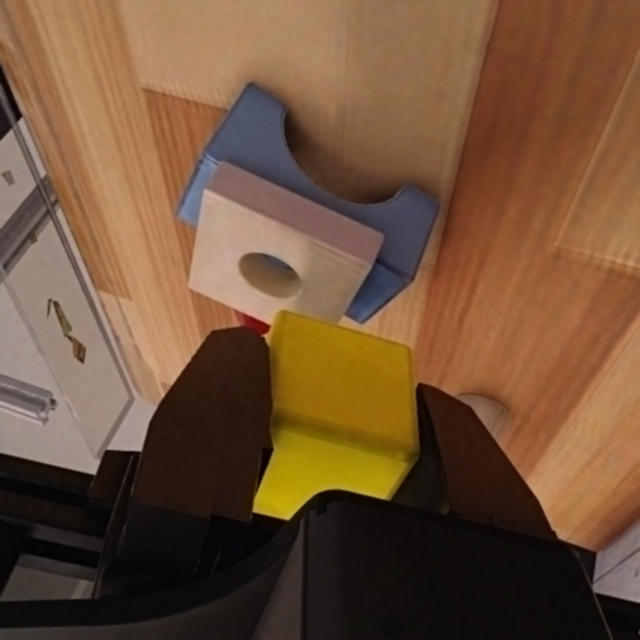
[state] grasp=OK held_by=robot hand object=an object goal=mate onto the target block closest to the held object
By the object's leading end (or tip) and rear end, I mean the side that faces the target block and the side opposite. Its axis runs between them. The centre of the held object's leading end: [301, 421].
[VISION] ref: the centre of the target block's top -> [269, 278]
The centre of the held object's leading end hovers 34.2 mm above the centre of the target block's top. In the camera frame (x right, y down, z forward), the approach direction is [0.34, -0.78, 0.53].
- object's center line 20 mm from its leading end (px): [294, 495]
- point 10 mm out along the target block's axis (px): [254, 308]
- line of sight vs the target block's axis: 57°
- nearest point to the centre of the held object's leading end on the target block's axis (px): [212, 390]
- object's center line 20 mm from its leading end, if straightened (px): [266, 503]
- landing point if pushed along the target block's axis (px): [350, 303]

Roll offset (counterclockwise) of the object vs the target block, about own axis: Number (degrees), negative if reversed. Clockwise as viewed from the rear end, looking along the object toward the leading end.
0

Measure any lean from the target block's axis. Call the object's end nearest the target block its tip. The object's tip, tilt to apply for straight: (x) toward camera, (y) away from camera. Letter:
x

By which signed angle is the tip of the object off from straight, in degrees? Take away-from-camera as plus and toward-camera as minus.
+20°

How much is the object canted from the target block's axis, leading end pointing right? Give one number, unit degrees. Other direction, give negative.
-11

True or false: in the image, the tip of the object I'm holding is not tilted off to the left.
False

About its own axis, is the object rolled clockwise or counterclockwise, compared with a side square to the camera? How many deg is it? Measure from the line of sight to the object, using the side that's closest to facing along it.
clockwise, 14°
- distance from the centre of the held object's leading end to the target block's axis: 21.4 mm
